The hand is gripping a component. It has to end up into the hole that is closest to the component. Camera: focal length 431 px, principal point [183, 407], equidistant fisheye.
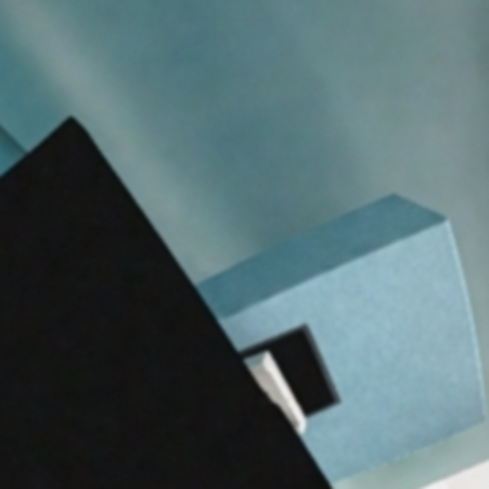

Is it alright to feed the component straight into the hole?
No. Tilt the component's back end 14° right, pivoting on its leading end. Roll it 4° clockwise, as seen from its back end. Shift the component 6.4 mm right and 1.3 mm to the far side. Then guide it straight in.
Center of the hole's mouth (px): [259, 392]
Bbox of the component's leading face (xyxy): [161, 348, 307, 452]
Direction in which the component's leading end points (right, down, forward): [0.33, -0.57, 0.75]
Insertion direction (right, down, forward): [0.08, -0.59, 0.80]
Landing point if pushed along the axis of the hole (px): [232, 390]
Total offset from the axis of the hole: 6.5 mm
